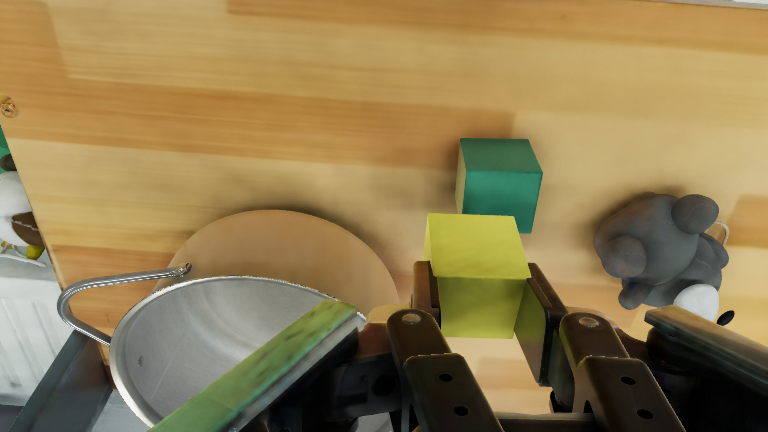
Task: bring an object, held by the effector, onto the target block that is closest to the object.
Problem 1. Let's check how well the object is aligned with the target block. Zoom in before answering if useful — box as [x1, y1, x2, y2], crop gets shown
[300, 90, 570, 360]
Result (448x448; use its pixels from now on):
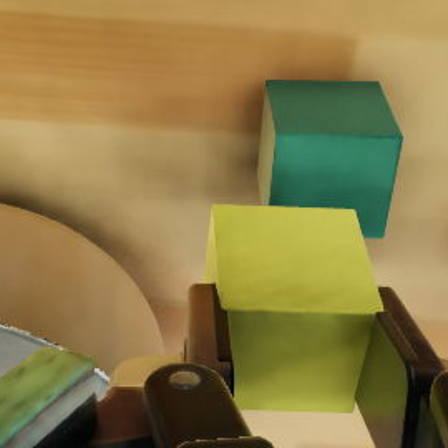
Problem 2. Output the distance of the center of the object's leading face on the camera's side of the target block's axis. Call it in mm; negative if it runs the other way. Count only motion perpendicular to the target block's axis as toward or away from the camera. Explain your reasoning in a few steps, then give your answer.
Leading end at [273, 257], target block at [332, 189]
Gap along the axis ≈ 28.2 mm
Pushed straight on, it lands at [262, 185]
Its miss has a component of 18.1 px toward the camera
Scale that way ≈ 3.49 px/mm
Offset = 18.1 / 3.49 = 5.2 mm
Final answer: +5.2
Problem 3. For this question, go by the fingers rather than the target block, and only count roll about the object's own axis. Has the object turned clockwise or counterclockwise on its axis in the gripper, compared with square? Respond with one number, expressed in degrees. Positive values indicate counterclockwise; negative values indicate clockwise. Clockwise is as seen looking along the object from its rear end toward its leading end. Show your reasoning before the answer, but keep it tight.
Across its leading end, its midline runs from [205, 255] to [341, 259]
Square in the fingers, that would run from [205, 256] to [342, 258]
So it's rolled about 2° clockwise
Final answer: -2
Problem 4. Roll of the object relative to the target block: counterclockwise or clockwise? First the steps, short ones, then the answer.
Across its leading end, its midline runs from [205, 255] to [341, 259]
Matched to the target block, that would run from [205, 257] to [342, 257]
So it's rolled about 3° clockwise
Final answer: Clockwise
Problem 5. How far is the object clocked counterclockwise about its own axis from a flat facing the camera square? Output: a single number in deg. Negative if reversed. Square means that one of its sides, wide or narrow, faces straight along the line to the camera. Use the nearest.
-15
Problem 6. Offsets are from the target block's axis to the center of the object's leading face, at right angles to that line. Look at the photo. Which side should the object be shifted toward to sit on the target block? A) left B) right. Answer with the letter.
B
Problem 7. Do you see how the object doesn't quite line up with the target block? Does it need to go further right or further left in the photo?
It needs to go further right.
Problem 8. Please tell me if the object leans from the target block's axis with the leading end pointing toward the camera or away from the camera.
Toward
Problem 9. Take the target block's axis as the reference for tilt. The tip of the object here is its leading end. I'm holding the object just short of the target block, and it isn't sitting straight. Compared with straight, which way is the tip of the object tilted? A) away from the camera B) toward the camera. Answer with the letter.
B
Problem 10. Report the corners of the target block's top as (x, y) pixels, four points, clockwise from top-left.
[275, 133], [405, 135], [384, 240], [265, 237]
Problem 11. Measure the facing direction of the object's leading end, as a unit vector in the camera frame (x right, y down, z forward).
[0.00, -0.64, 0.77]
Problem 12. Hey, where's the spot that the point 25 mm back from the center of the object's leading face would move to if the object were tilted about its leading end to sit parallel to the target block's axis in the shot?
[286, 338]
